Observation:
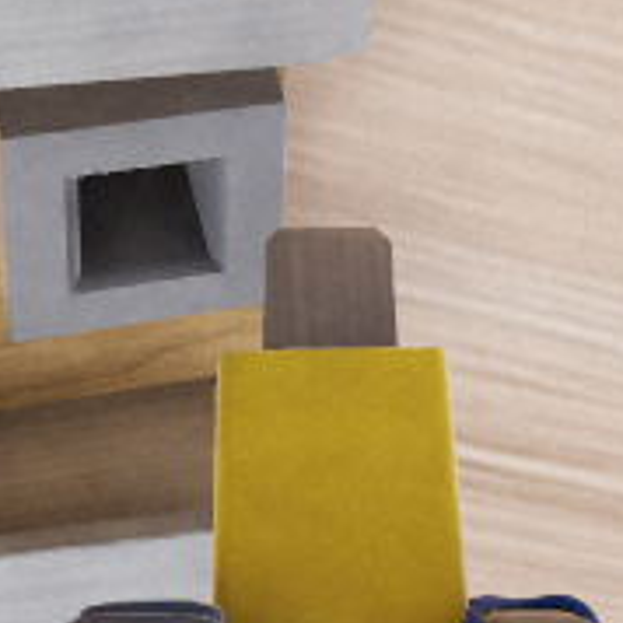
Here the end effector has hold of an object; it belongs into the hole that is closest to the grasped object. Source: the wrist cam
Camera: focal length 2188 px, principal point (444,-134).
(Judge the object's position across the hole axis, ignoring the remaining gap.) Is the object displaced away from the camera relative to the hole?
No

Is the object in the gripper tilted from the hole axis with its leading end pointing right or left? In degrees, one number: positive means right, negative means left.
11.9

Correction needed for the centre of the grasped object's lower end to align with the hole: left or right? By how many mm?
left, 16 mm

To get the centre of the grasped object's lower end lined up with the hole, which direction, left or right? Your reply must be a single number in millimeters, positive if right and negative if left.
-16

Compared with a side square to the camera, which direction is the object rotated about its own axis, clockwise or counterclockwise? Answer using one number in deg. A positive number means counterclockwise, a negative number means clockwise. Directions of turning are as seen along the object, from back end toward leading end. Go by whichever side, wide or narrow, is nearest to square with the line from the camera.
-2.4

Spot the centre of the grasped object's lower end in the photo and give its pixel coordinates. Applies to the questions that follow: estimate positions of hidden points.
(325,261)

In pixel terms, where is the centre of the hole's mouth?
(147,225)

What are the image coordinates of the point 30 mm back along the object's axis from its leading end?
(334,520)

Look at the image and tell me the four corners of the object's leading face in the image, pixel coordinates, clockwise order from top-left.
(269,222), (383,221), (379,299), (269,301)

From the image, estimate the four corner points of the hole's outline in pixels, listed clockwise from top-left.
(69,180), (222,159), (220,268), (73,290)

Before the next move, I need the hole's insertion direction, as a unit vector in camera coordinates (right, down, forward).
[-0.27, -0.57, 0.78]

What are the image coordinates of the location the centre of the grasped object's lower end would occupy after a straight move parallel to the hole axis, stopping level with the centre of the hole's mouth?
(297,174)

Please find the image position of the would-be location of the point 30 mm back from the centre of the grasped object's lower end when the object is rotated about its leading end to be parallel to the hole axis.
(406,509)
